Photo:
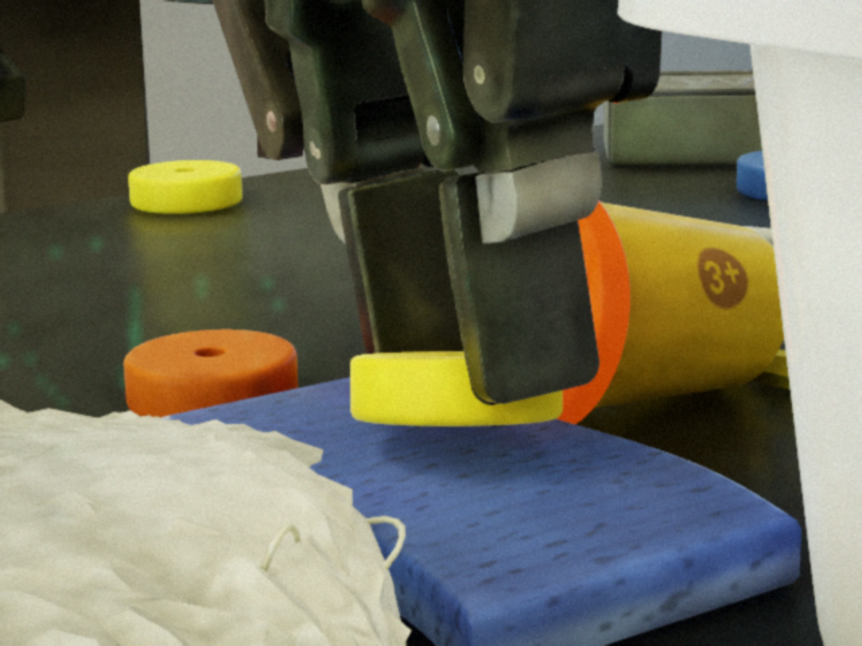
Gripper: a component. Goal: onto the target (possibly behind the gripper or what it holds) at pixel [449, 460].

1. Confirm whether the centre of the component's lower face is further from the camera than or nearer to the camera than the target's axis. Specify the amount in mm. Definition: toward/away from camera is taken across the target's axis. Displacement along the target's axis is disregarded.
0.9 mm further
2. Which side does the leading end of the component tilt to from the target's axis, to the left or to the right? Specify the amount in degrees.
1° left
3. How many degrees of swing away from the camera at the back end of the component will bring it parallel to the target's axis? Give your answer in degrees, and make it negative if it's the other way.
-15
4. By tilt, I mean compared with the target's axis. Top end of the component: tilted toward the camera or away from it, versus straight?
Away
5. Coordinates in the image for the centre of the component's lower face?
[456, 418]
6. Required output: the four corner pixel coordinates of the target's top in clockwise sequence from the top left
[135, 419], [427, 353], [820, 508], [484, 622]
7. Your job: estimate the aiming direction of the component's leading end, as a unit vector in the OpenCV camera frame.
[0.01, 1.00, 0.02]
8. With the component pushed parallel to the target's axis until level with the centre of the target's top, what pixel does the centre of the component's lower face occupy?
[457, 458]
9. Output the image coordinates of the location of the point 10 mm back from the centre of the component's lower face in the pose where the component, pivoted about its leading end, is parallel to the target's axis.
[455, 362]
